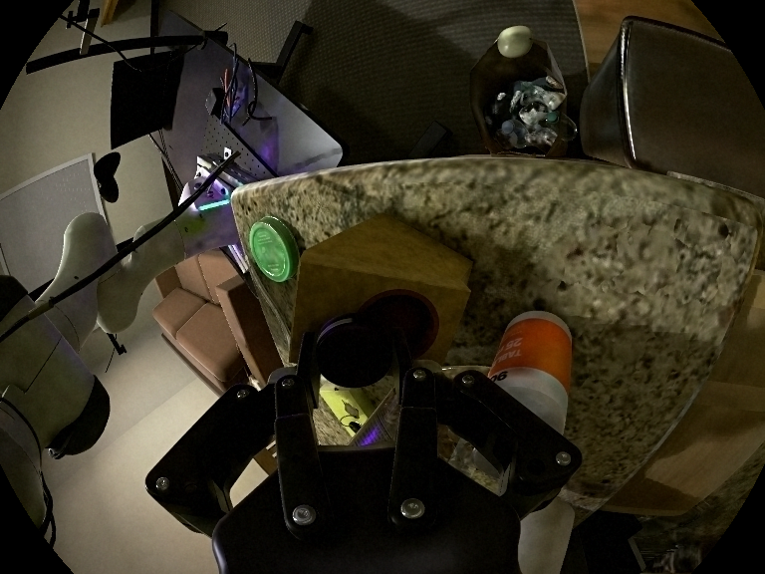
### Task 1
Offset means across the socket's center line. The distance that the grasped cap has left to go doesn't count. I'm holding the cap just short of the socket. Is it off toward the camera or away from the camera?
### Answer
It's off away from the camera.

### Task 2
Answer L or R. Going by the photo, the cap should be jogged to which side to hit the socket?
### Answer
R
